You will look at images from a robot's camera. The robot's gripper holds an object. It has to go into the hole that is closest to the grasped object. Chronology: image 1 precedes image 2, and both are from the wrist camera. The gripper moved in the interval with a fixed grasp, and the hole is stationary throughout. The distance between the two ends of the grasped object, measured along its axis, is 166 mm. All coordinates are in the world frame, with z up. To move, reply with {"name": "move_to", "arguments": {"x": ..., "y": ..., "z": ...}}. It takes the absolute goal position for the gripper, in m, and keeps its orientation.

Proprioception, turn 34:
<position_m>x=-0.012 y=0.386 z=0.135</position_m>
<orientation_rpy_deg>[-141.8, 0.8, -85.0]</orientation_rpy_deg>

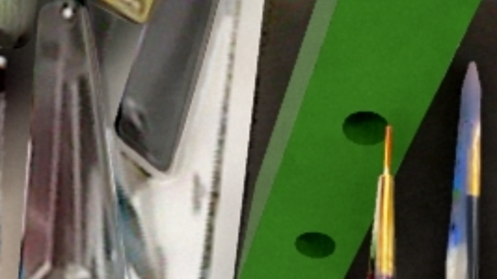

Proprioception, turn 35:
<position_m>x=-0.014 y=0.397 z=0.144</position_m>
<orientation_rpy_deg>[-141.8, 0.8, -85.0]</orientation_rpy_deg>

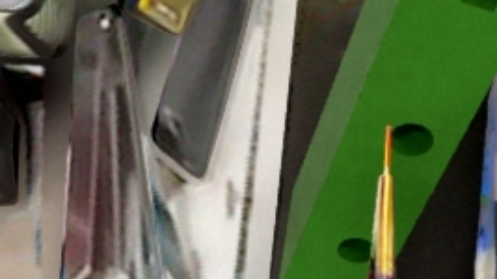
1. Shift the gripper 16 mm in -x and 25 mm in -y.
{"name": "move_to", "arguments": {"x": -0.030, "y": 0.372, "z": 0.144}}
